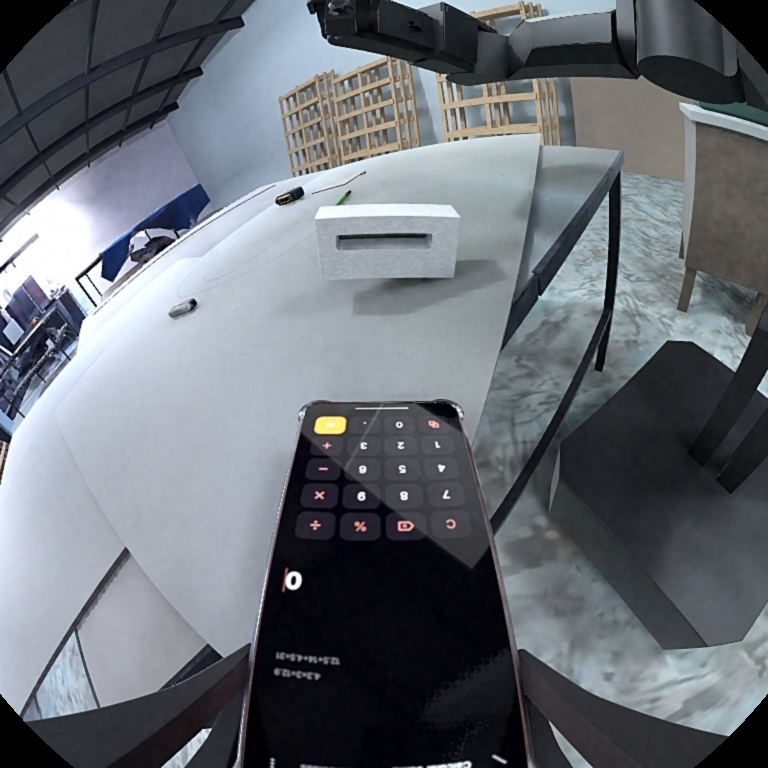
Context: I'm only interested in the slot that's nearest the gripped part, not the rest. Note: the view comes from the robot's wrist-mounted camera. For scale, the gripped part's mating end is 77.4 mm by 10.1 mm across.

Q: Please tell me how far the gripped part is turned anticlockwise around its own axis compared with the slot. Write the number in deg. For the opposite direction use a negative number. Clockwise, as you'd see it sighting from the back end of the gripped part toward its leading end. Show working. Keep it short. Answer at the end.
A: Across its leading end, its midline runs from (313, 405) to (449, 404)
Matched to the slot, that would run from (313, 406) to (449, 404)
So it's rolled about 0°
Answer: 0
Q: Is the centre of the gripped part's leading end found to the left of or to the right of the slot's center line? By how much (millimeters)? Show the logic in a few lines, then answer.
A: Leading end at (381, 405), slot at (384, 241)
Gap along the axis ≈ 164.9 mm
Pushed straight in, it lands at (373, 261)
Its miss has a component of 13.1 px to the left
Scale that way ≈ 1.17 px/mm
Offset = 13.1 / 1.17 = 11.2 mm
Answer: 11.2 mm left
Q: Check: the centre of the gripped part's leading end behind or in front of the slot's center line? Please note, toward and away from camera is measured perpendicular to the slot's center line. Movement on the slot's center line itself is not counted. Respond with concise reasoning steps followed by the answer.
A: Leading end at (381, 405), slot at (384, 241)
Gap along the axis ≈ 164.9 mm
Pushed straight in, it lands at (373, 261)
Its miss has a component of 19.2 px away from the viewer
Scale that way ≈ 1.05 px/mm
Offset = 19.2 / 1.05 = 18.3 mm
Answer: Behind
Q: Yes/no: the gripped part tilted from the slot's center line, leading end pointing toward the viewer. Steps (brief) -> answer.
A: If it were straight, the gripped part would be seen about 49° from end-on
It's seen about 39° from end-on
Its back end leans 49 - 39 = 10° toward the viewer, so its leading end points away from the viewer
Answer: No
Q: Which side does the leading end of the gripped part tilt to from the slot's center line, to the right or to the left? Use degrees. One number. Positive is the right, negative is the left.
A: 1
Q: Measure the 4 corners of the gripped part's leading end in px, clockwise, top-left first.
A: (312, 398), (450, 397), (448, 412), (314, 413)
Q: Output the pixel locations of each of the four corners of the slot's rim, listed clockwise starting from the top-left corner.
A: (335, 235), (432, 233), (431, 248), (336, 250)
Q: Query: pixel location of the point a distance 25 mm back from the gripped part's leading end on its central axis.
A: (381, 442)
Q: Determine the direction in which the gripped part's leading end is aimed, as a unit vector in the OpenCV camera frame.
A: [-0.01, -0.57, 0.82]
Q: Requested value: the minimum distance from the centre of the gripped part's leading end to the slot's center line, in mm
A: 21.3
